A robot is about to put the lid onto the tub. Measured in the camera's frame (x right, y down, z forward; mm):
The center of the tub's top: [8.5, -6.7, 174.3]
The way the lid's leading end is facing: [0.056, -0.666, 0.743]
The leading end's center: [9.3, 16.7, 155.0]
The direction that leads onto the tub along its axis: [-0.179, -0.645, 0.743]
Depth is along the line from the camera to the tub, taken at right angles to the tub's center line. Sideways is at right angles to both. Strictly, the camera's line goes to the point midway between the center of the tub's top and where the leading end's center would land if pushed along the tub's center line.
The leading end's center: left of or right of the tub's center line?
left
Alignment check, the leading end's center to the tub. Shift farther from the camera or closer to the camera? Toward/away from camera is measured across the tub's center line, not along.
closer
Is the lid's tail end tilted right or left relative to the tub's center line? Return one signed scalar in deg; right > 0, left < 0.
-13
